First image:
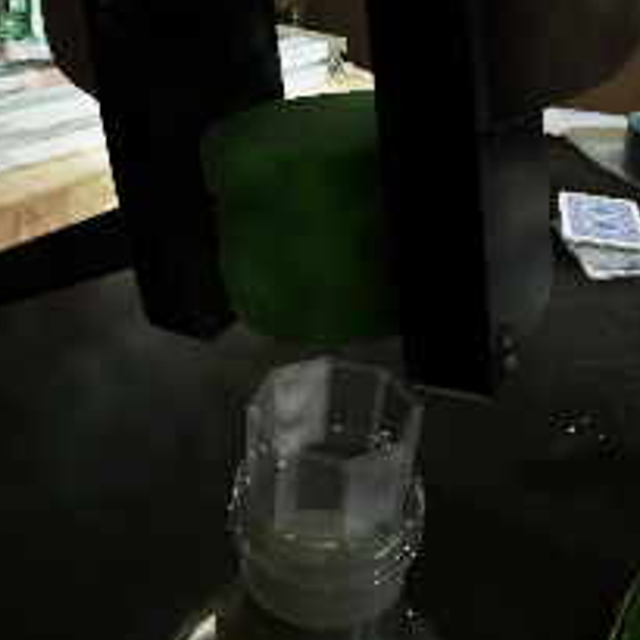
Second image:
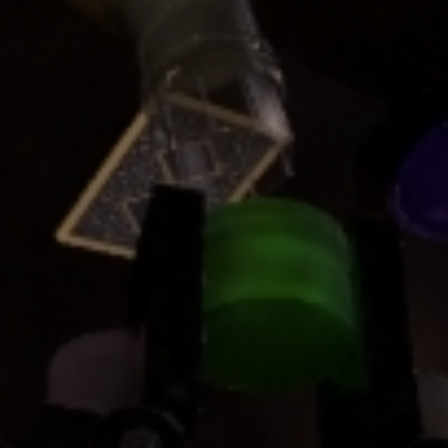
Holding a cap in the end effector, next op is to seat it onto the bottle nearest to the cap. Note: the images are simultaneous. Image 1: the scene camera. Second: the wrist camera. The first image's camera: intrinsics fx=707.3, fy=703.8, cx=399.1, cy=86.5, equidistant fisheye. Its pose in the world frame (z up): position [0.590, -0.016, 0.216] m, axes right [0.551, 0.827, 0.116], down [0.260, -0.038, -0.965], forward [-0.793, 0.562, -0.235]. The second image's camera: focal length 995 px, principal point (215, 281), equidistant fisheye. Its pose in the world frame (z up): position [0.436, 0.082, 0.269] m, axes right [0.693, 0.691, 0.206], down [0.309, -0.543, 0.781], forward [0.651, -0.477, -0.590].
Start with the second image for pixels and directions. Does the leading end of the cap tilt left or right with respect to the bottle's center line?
Right
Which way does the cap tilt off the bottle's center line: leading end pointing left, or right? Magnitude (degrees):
Right, 11 degrees
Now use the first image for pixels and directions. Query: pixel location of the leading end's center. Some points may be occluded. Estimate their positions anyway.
(351, 281)
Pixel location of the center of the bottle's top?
(337, 407)
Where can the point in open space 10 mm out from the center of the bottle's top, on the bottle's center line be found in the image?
(344, 338)
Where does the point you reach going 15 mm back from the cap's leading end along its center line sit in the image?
(334, 141)
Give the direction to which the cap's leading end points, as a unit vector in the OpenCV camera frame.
[0.08, 0.98, 0.20]
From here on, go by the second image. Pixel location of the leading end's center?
(263, 251)
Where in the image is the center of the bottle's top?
(236, 168)
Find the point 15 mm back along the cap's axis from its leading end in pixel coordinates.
(266, 335)
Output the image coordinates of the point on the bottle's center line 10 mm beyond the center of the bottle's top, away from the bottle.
(250, 214)
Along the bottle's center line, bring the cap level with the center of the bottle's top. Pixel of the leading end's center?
(237, 169)
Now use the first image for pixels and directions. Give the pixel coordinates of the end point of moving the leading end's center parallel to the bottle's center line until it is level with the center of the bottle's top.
(338, 409)
